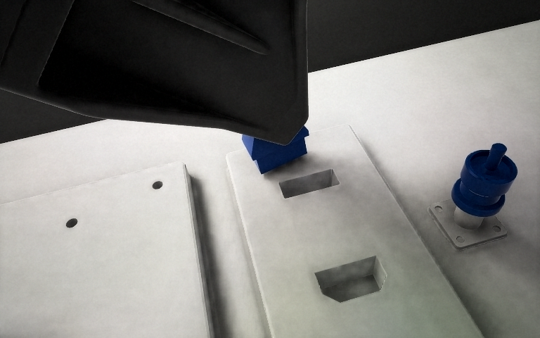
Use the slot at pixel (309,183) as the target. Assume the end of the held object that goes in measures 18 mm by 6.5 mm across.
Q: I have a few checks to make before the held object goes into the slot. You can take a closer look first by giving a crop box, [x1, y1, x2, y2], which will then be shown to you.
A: [190, 80, 370, 260]
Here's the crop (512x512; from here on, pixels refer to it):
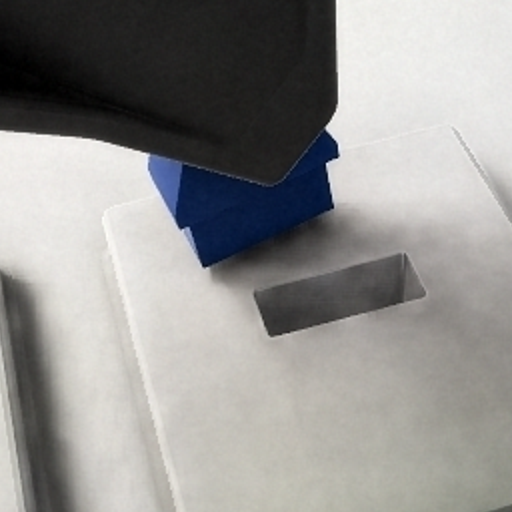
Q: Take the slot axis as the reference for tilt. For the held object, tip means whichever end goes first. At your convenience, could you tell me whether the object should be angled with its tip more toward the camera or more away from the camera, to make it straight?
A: Toward
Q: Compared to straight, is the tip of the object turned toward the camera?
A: No
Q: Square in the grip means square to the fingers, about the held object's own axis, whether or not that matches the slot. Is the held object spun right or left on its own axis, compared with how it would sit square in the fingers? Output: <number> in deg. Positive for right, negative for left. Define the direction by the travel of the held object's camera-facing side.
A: 0
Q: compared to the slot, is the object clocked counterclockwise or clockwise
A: counterclockwise
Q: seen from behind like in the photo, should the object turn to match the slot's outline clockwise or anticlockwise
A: clockwise
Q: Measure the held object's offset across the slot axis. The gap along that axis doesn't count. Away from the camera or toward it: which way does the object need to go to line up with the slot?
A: toward
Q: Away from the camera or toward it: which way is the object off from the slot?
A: away
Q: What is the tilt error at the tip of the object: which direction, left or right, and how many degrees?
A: Right, 6°
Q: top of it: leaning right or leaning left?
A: left
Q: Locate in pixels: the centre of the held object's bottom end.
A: [259, 221]
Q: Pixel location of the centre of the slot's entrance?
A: [339, 293]
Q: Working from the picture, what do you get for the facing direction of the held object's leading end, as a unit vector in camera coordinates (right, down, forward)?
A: [0.20, 0.63, 0.75]
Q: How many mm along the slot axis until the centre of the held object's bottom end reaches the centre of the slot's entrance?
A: 3 mm
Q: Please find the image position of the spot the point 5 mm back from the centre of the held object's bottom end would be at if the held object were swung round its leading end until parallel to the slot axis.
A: [256, 192]
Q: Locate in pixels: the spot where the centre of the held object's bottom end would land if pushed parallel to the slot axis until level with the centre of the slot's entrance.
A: [260, 235]
